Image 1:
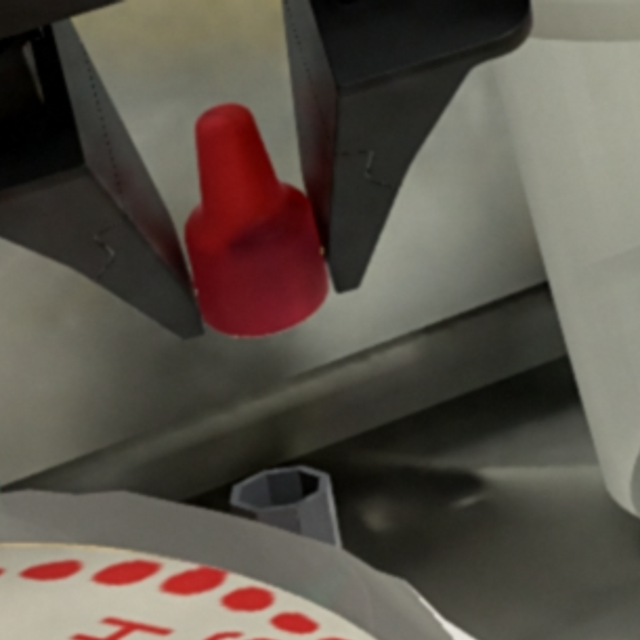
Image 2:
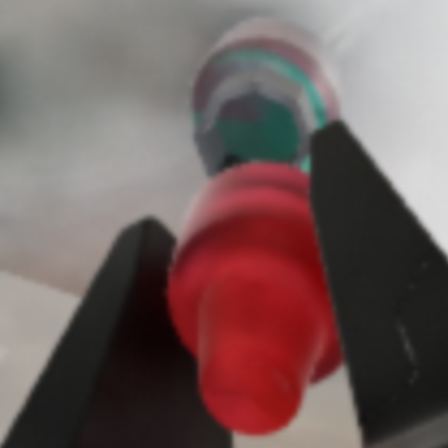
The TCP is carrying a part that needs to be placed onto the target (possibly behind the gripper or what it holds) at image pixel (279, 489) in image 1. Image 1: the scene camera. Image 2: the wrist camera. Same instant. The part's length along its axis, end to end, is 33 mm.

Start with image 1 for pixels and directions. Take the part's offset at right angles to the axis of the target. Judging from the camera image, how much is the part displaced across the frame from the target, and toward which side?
3.3 mm toward the right
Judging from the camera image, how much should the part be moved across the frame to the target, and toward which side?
3.3 mm toward the left
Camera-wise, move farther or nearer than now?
Farther
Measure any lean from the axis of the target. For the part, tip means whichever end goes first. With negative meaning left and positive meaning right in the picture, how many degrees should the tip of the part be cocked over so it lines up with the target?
-5°
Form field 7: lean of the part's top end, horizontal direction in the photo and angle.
Left, 5°
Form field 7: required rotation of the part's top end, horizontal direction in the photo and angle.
Right, 5°
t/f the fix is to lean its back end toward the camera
false
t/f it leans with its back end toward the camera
true
